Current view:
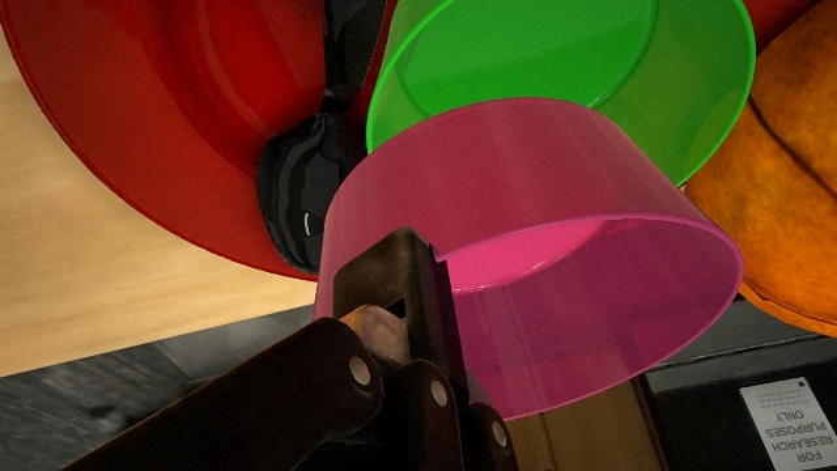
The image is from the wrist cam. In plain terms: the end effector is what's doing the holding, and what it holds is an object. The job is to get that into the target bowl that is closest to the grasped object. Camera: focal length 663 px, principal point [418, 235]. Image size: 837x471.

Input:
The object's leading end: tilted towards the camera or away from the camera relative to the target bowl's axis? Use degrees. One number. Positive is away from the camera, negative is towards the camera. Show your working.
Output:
If it were straight, the object would be seen about 51° from end-on
It's seen about 56° from end-on
Its tail end leans 56 - 51 = 5° away from the camera, so its leading end points towards the camera
=> -5
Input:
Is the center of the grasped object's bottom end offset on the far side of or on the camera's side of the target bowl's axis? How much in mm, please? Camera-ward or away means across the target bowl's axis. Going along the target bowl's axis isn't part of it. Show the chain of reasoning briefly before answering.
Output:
Leading end at [478, 207], target bowl at [557, 127]
Gap along the axis ≈ 16.1 mm
Pushed straight in, it lands at [469, 170]
Its miss has a component of 13.1 px away from the camera
Scale that way ≈ 2.15 px/mm
Offset = 13.1 / 2.15 = 6.1 mm
=> Far side, 6.1 mm
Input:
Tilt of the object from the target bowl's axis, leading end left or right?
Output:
Left
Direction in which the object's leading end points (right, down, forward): [-0.20, -0.81, 0.55]
